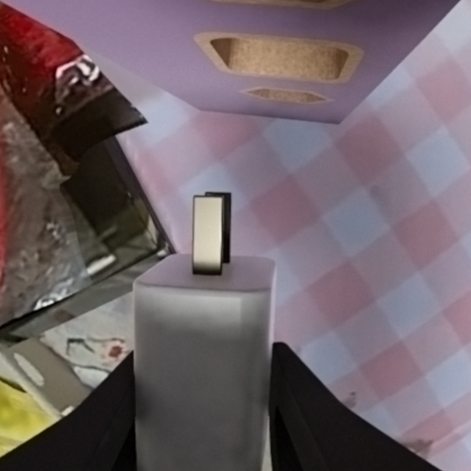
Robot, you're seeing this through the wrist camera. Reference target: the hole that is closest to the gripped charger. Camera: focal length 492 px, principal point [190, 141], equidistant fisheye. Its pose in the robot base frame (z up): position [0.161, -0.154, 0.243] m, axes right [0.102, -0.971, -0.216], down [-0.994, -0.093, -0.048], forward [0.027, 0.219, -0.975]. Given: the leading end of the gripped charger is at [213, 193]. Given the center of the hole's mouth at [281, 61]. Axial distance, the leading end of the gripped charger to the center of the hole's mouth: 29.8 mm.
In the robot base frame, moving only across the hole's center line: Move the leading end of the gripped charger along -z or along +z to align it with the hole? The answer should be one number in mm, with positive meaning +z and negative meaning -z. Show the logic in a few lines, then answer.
Move right ≈ 11.3 mm, along [-0.01, -0.99, -0.11]
Move to the far side ≈ 3.7 mm, along [0.00, 0.11, -0.99]
z: 11.3 × -0.11 + 3.7 × -0.99 = -4.9 mm
Answer: -4.9
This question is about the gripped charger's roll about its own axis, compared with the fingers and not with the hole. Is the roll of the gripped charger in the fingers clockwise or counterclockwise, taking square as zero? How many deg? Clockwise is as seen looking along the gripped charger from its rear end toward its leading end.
counterclockwise, 9°
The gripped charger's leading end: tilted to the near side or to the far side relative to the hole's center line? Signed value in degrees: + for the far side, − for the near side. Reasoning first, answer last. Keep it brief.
If it were straight, the gripped charger would be seen about 94° from end-on
It's seen about 93° from end-on
Its rear end leans 94 - 93 = 1° to the near side, so its leading end points to the far side
Answer: 1
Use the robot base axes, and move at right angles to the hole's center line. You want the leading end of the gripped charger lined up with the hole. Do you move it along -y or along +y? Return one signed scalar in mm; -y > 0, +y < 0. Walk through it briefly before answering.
Move right ≈ 11.3 mm, along [-0.01, -0.99, -0.11]
Move to the far side ≈ 3.7 mm, along [0.00, 0.11, -0.99]
y: 11.3 × -0.99 + 3.7 × 0.11 = -10.8 mm
Answer: 10.8
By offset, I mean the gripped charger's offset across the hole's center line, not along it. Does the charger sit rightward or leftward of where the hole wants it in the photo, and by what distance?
Leftward, 11.3 mm
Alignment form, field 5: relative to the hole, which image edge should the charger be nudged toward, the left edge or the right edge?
Right edge
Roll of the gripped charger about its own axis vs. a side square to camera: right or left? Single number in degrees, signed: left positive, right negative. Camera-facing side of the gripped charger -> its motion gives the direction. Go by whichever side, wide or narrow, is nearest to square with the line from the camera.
9
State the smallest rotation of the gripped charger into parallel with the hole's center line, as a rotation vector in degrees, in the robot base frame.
[0, 0, -6]
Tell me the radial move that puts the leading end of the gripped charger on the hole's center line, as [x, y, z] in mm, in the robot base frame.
[-0.1, -10.8, -4.9]
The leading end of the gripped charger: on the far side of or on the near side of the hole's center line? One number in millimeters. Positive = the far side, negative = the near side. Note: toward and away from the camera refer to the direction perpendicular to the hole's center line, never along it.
-3.7
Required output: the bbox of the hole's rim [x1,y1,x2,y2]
[204, 36, 351, 81]
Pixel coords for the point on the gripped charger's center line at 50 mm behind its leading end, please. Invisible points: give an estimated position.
[208, 410]
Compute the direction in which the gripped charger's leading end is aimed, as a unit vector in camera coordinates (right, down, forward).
[0.01, -1.00, 0.05]
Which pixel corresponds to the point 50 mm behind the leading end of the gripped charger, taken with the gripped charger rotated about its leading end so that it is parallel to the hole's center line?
[186, 407]
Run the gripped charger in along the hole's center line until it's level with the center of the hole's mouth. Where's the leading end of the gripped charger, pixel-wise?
[229, 52]
